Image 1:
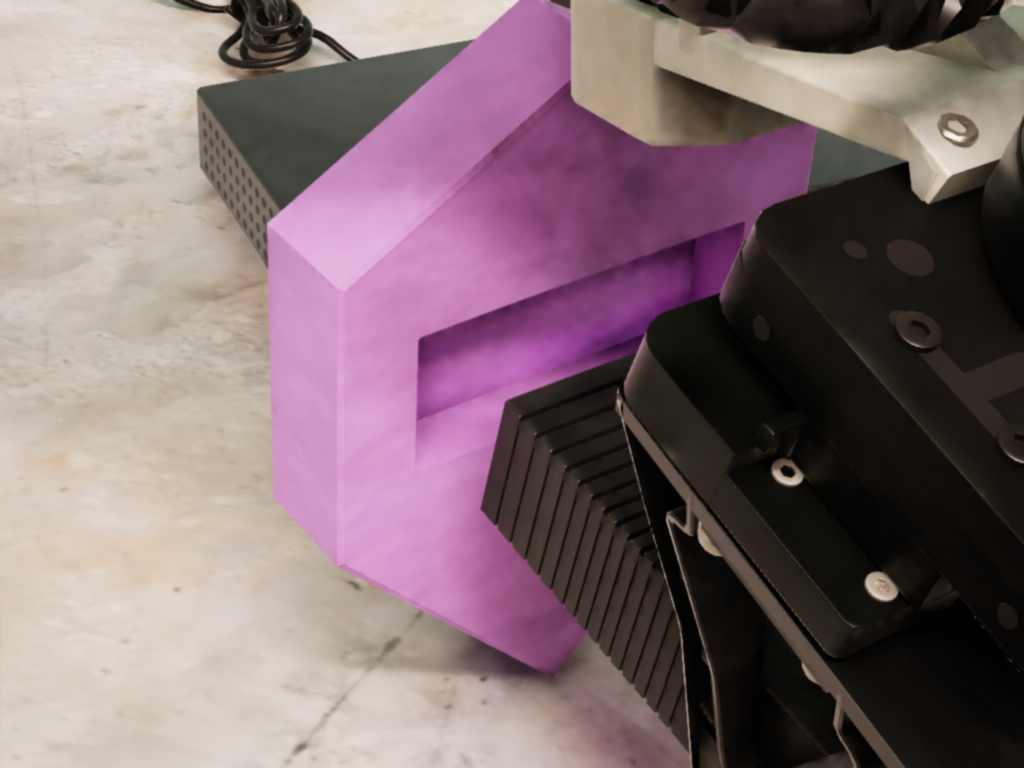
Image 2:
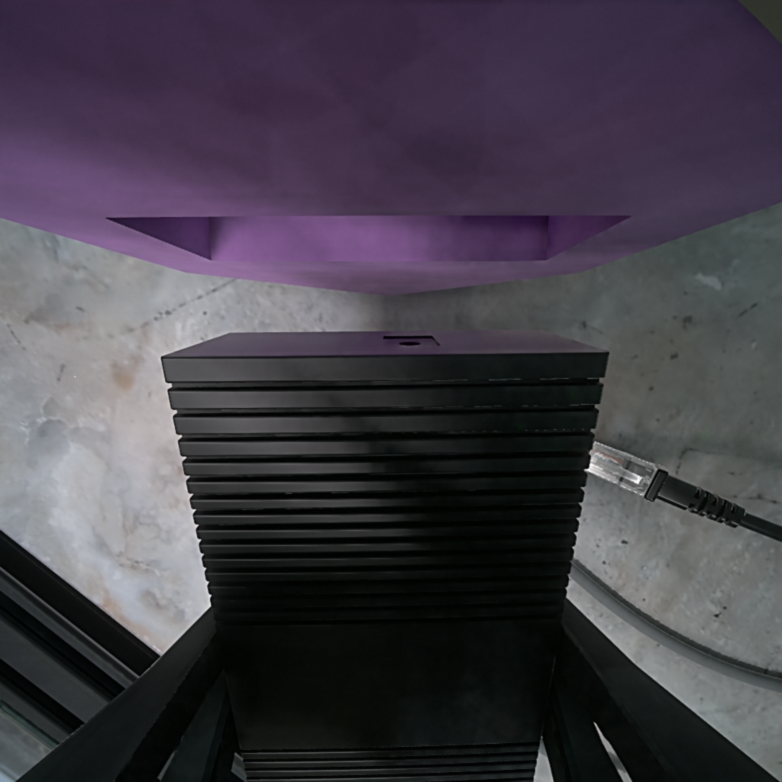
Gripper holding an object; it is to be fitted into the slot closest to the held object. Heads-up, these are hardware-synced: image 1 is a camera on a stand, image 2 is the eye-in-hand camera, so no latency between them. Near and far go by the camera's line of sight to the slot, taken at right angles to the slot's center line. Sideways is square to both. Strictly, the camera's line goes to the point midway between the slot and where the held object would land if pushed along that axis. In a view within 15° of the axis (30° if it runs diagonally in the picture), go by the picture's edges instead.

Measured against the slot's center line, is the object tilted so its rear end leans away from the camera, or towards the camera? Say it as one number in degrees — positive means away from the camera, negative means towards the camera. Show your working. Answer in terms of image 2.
Leading end at (386, 340)
50 mm back along its center line: (389, 563)
If it were straight, that would be at (386, 589)
The difference has a component of 23.0 px away from the camera
At about 3.12 px/mm, that's 23.0 / 3.12 = 7.4 mm
Its rear end leans asin(7.4 / 50) = 9° that way, so its leading end points towards the camera
So: 9
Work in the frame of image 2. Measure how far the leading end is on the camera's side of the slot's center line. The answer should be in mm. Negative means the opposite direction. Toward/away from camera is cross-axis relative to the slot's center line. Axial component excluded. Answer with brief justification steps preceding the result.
Image 2: leading end at (386, 340), slot at (371, 243)
Image 1: leading end at (651, 395), slot at (583, 343)
Let g be the gap along the axis, d the offset away from image 2's camera, and s the offset to the right in image 2
s ≈ 2.6 mm
In image 2 it looks 16.2 mm out along the axis: 0.97 g + 0.23 d = 16.2
In image 1 it looks -0.7 mm across the axis (down is positive): 0.71 d - 0.71 s = -0.7
Solving: g = 16.3 mm, d = 1.6 mm
So: -1.6
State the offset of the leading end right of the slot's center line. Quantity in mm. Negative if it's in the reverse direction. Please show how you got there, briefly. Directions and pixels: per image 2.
Leading end at (386, 340), slot at (371, 243)
Gap along the axis ≈ 16.3 mm
Pushed straight in, it lands at (386, 246)
Its miss has a component of 14.9 px right
Scale that way ≈ 5.8 px/mm
Offset = 14.9 / 5.8 = 2.6 mm
So: 2.6
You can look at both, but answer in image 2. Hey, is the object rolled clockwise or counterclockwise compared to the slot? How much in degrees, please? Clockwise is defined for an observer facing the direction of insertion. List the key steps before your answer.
Across its leading end, its midline runs from (200, 342) to (569, 338)
Matched to the slot, that would run from (204, 341) to (573, 339)
So it's rolled about 2° clockwise
So: clockwise, 2°
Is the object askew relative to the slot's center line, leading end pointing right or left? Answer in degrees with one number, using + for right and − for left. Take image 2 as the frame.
-1
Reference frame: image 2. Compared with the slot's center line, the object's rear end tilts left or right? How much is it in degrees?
right, 1°
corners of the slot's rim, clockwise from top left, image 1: (418, 336), (745, 219), (727, 350), (414, 474)
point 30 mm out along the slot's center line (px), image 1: (692, 434)
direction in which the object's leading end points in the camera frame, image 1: [-0.57, -0.62, 0.54]
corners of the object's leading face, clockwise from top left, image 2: (157, 357), (230, 332), (540, 329), (612, 351)
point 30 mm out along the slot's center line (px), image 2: (372, 416)
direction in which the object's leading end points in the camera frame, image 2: [-0.01, -0.95, -0.30]
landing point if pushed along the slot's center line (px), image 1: (594, 347)
